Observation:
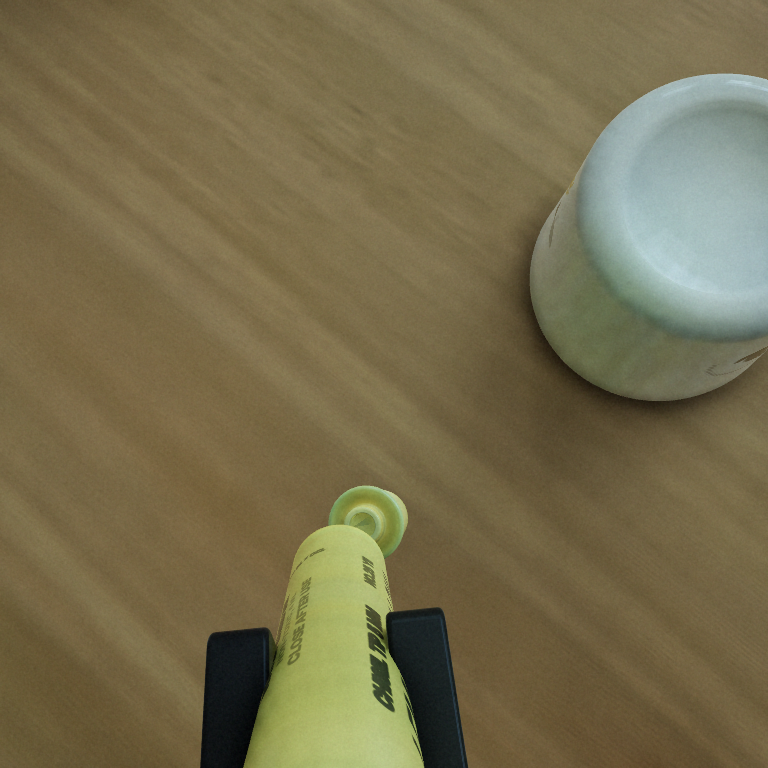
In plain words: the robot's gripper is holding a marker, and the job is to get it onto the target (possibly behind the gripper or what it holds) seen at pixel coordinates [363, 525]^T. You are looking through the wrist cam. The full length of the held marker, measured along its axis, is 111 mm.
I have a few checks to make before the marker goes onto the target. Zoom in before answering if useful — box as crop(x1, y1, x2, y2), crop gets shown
crop(240, 500, 390, 650)
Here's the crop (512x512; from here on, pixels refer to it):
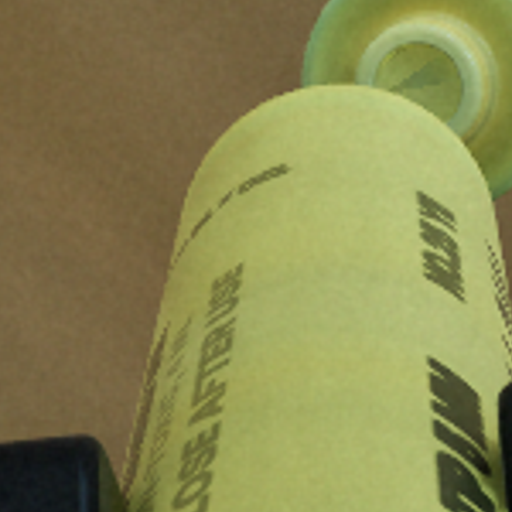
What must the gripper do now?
Swing the marker's tail end 11° left and 7° up in the image, pivoting on its leading end. Shift the marker 6.4 mm up in the image. Then guide it straight on.
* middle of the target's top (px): (420, 87)
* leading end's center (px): (338, 235)
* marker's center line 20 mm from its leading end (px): (336, 335)
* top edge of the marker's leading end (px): (339, 79)
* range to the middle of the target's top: 18.0 cm
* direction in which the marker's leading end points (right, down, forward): [-0.05, 0.00, 1.00]
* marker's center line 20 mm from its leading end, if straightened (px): (259, 288)
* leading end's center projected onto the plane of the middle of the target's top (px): (420, 181)
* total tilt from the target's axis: 13°
